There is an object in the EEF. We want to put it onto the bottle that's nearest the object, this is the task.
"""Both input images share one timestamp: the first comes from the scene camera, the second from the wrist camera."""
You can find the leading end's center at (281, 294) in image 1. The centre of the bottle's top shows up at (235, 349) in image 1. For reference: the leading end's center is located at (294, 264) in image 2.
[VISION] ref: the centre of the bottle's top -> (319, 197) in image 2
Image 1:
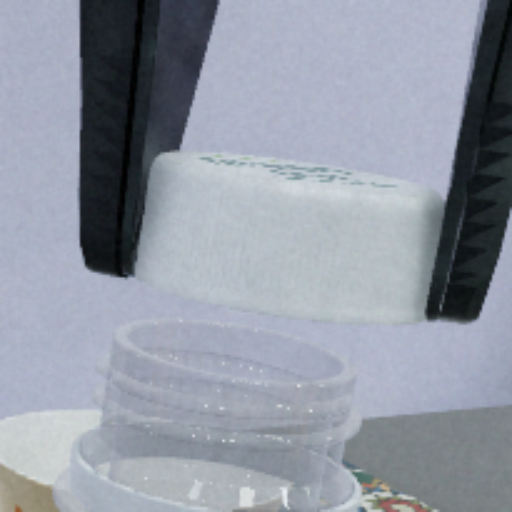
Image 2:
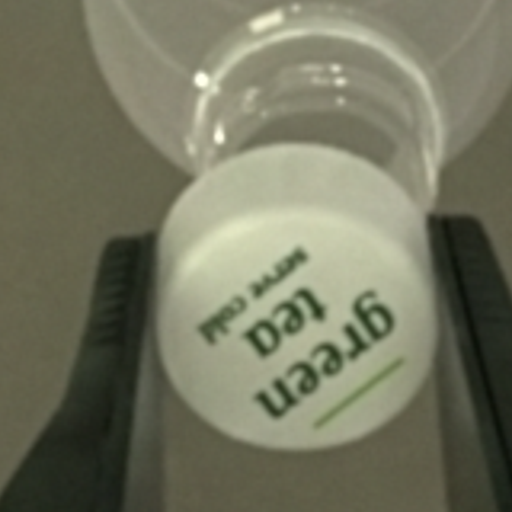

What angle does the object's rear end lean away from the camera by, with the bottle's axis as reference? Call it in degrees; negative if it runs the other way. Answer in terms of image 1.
2.6

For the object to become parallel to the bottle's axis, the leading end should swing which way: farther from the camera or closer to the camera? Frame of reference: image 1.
farther

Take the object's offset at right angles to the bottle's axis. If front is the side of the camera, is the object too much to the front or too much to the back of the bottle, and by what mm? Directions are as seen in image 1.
Too much to the back, 5 mm.
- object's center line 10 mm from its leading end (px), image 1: (295, 196)
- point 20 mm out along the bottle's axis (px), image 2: (325, 300)
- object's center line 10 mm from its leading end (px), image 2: (297, 321)
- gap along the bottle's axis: 5 mm
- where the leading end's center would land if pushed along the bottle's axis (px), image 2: (293, 238)
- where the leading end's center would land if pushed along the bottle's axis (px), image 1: (272, 344)

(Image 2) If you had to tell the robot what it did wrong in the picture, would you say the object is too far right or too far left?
I'd say it's too far left.

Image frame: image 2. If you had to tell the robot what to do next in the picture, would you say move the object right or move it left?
I'd say move it right.
